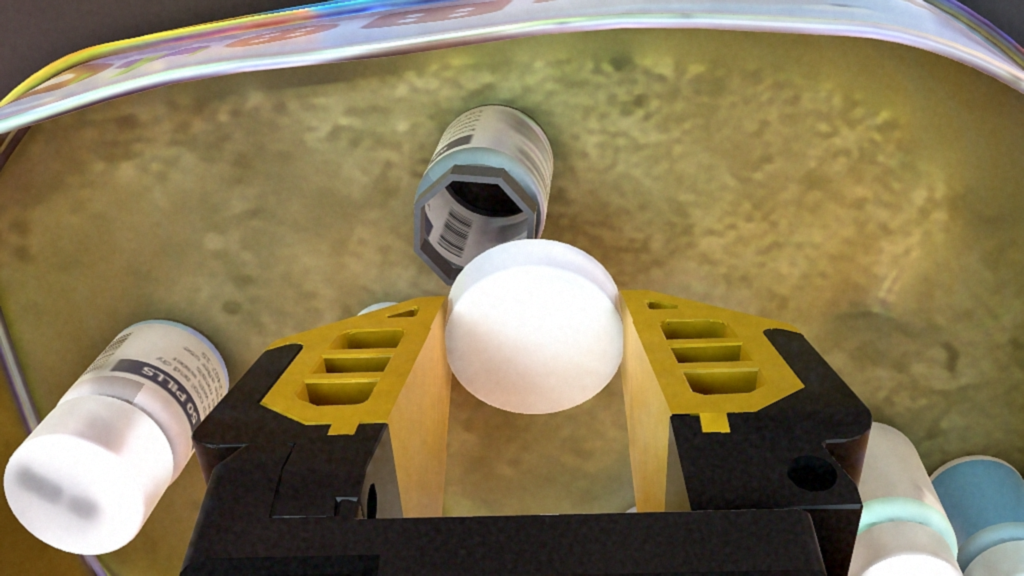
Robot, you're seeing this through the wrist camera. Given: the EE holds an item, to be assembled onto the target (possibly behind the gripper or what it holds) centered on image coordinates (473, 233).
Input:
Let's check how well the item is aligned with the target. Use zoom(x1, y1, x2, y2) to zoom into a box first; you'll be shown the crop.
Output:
zoom(320, 0, 750, 430)
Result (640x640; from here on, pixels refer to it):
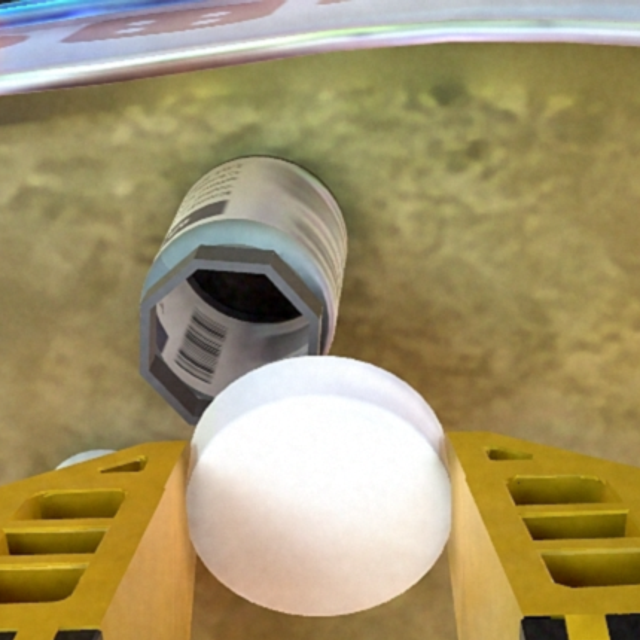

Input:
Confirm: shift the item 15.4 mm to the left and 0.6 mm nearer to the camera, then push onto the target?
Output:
No. Swing the item's tail end 6 degrees to the left and 7 degrees nearer to the camera, pivoting on its leading end. Then make that move, and slide it straight on.

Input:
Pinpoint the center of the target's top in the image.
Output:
[228, 347]

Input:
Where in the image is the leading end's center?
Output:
[318, 465]

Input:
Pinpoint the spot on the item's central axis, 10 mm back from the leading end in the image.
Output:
[319, 511]

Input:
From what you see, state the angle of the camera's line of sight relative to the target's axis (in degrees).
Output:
23 degrees

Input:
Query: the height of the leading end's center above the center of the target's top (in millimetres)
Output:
30.0 mm

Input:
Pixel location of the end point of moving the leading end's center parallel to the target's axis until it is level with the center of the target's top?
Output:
[331, 374]
